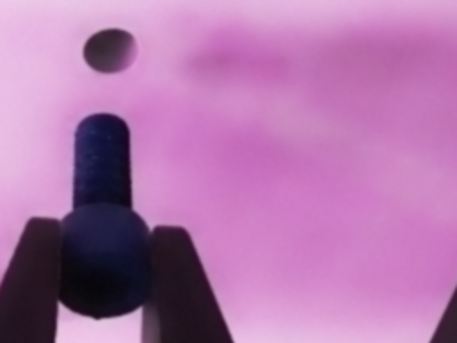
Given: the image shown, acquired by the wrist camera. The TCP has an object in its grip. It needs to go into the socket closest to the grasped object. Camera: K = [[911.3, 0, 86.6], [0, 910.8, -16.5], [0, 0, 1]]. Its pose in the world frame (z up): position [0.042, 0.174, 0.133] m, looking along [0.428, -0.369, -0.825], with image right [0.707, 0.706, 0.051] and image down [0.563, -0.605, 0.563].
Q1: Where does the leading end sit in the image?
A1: (102, 131)

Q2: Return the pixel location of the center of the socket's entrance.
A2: (111, 51)

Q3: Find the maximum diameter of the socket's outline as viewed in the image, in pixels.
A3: 55 px

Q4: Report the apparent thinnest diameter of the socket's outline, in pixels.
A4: 43 px

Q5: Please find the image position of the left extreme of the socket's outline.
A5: (84, 54)

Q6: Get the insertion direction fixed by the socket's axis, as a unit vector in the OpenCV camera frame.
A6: [-0.05, -0.56, 0.83]

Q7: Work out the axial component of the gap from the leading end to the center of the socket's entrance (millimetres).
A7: 15.5 mm

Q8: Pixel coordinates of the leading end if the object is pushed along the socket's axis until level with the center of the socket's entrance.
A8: (96, 63)

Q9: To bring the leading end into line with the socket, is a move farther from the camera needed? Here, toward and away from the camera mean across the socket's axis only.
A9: No

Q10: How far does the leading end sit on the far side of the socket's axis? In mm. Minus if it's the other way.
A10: 2.1

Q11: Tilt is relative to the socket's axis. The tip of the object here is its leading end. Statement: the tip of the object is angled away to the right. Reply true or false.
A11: true

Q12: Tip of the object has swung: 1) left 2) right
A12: 2

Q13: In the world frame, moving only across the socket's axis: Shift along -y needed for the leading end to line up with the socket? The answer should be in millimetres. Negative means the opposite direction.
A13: -3.4

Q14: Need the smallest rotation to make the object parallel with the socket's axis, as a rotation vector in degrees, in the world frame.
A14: [-1, 4, 0]

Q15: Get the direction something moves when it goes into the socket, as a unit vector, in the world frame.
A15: [0.00, 0.00, -1.00]

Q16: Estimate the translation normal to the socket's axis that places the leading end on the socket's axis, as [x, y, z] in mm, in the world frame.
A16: [0.1, 3.4, 0.0]

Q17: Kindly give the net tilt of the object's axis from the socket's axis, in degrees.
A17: 4 deg
